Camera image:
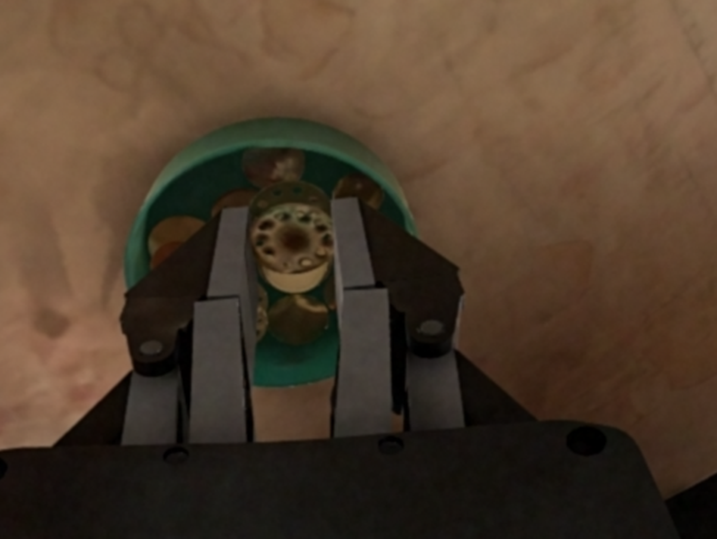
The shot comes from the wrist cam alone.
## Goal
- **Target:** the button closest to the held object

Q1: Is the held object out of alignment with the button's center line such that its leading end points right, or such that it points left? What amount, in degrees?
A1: 0 degrees

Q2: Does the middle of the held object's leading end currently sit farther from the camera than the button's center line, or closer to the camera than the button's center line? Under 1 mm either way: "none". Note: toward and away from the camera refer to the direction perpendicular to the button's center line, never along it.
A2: none

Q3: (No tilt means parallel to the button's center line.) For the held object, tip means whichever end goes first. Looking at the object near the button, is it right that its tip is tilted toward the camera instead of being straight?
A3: Yes

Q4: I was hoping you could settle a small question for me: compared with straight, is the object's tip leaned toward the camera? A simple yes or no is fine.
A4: Yes
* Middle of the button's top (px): (273, 164)
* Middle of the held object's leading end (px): (290, 214)
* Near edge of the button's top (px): (273, 135)
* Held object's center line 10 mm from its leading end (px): (291, 239)
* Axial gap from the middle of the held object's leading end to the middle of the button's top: 29.9 mm
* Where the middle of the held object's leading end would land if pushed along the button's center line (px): (289, 162)
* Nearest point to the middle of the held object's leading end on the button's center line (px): (272, 217)
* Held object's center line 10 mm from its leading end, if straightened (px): (291, 236)
